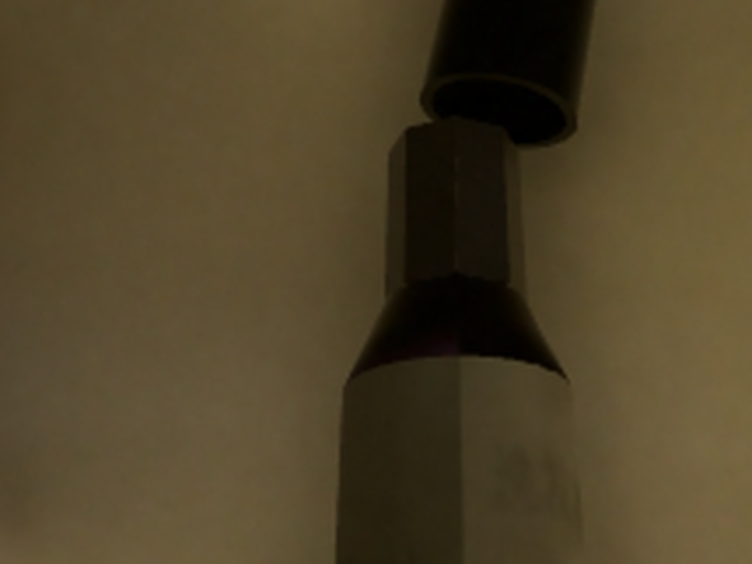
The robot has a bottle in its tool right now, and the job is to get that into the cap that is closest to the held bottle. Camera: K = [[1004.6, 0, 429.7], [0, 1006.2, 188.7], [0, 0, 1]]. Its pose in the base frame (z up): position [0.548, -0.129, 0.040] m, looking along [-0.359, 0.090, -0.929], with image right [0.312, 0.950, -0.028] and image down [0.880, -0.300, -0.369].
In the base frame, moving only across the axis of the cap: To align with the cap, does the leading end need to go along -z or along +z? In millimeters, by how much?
-z, 1.9 mm

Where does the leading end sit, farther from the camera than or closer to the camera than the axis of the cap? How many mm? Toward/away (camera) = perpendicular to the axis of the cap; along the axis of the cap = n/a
Closer, 1.6 mm

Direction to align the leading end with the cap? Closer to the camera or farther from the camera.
Farther

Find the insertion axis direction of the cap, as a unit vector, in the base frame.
[-0.87, 0.49, -0.01]

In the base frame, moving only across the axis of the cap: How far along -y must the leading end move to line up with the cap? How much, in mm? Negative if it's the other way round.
-3.9

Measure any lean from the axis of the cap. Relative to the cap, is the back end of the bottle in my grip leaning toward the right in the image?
Yes

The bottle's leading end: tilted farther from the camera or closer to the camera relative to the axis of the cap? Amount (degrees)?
Farther, 9 degrees

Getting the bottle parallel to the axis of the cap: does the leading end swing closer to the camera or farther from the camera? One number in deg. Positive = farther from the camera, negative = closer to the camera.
-9

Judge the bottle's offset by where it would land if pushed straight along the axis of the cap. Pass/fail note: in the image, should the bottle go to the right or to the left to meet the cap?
To the right

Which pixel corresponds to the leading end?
(453, 153)

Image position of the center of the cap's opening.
(497, 113)

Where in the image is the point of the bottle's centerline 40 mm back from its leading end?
(458, 471)

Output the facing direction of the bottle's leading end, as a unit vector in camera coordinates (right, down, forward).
[0.00, -0.86, 0.51]

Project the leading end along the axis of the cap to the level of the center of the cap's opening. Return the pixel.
(464, 100)

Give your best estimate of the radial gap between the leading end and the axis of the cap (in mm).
4.9 mm
